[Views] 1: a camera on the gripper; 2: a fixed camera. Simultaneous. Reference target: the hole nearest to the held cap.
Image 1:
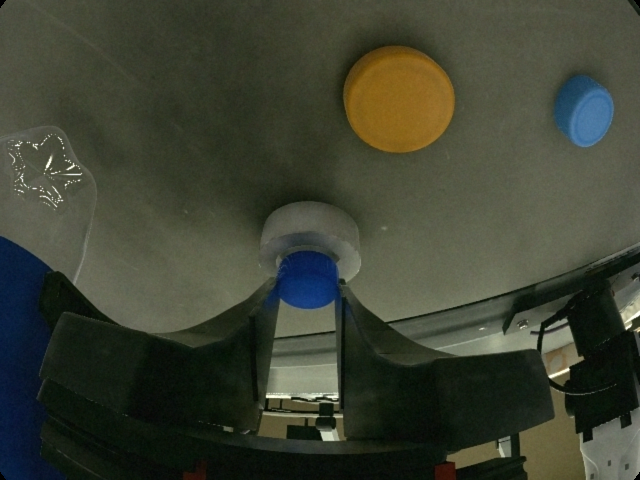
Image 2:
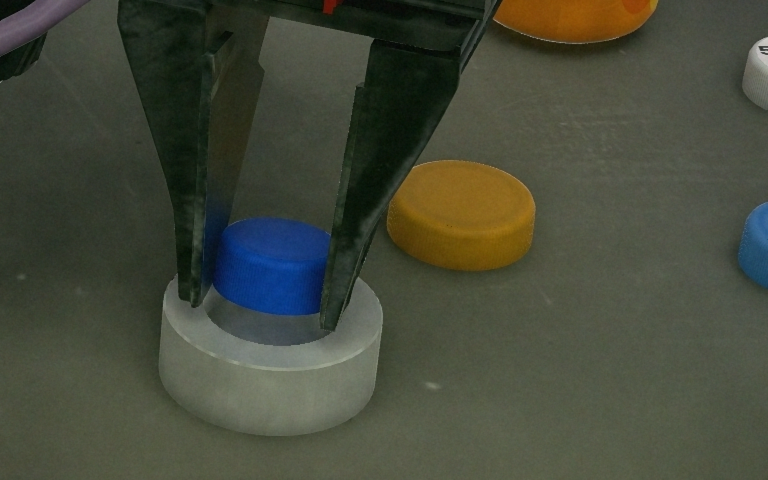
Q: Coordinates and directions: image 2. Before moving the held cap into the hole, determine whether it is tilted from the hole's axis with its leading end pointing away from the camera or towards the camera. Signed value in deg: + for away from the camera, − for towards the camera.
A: -10

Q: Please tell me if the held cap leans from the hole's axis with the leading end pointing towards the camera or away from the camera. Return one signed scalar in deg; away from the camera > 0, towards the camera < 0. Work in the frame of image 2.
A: -10

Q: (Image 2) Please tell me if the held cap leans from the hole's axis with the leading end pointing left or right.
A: left

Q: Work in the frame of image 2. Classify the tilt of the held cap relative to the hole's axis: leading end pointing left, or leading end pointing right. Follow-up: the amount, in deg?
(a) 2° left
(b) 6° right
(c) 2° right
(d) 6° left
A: a
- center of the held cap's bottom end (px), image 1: [308, 272]
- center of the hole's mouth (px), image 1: [308, 265]
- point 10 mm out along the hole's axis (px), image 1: [308, 282]
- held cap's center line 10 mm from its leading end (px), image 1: [307, 287]
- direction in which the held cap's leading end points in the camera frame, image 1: [0.02, -0.65, 0.76]
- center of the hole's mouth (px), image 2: [273, 305]
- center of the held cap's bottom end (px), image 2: [275, 289]
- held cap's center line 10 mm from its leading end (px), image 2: [280, 251]
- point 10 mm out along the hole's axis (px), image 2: [277, 271]
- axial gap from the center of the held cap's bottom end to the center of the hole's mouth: 0.46 cm
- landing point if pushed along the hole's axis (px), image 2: [273, 304]
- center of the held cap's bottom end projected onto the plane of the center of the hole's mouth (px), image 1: [308, 265]

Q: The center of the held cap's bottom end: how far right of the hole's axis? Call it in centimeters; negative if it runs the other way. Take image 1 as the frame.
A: -0.02
